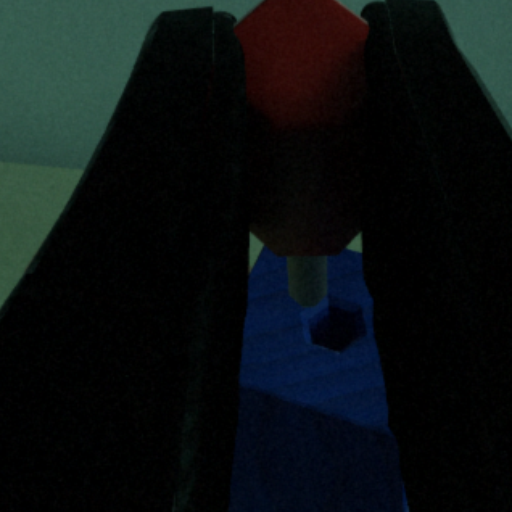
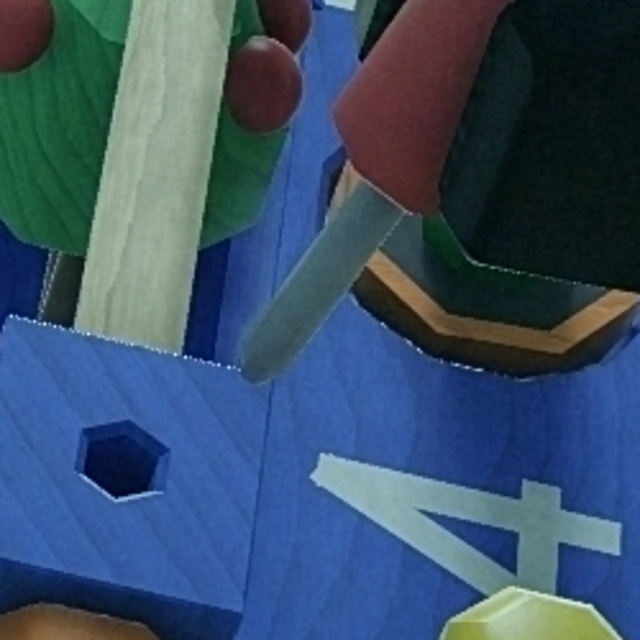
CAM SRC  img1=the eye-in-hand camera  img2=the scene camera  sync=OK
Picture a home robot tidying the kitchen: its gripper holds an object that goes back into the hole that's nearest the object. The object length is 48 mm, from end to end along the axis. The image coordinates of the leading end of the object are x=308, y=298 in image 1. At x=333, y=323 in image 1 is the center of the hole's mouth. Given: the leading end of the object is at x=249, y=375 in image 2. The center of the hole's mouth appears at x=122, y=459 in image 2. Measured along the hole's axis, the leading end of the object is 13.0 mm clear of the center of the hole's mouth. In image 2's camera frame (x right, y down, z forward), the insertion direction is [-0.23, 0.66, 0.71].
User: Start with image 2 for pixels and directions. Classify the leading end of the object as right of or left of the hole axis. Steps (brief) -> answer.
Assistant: Lower end at x=249, y=375, hole at x=122, y=459
Gap along the axis ≈ 13.0 mm
Pushed straight in, it lands at x=210, y=479
Its miss has a component of 89.9 px right
Scale that way ≈ 12.95 px/mm
Offset = 89.9 / 12.95 = 6.9 mm
=> Right
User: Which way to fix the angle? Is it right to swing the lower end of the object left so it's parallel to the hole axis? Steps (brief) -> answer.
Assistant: Lower end at x=249, y=375
30 mm back along its center line: x=452, y=101
If it were straight, that would be at x=351, y=103
The difference has a component of 95.2 px right
At about 14.5 px/mm, that's 95.2 / 14.5 = 6.6 mm
Its top leans asin(6.6 / 30) = 13° that way, so its lower end points left
=> No
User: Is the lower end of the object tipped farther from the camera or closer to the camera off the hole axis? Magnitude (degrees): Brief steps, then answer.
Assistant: Lower end at x=249, y=375
30 mm back along its center line: x=452, y=101
If it were straight, that would be at x=351, y=103
The difference has a component of 47.6 px farther from the camera
At about 9.99 px/mm, that's 47.6 / 9.99 = 4.8 mm
Its top leans asin(4.8 / 30) = 9° that way, so its lower end points closer to the camera
=> 9° closer
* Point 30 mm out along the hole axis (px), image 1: x=323, y=137
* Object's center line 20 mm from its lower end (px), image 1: x=305, y=213
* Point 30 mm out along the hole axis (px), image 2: x=209, y=205
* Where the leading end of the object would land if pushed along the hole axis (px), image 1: x=313, y=374
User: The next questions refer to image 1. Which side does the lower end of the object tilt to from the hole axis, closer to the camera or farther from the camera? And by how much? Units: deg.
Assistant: 16° farther
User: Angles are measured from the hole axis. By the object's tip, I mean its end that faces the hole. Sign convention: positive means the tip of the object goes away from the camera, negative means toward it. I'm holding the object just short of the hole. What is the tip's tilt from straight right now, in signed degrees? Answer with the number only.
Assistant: 16
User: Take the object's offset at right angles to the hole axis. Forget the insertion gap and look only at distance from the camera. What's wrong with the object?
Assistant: Too close to the camera.
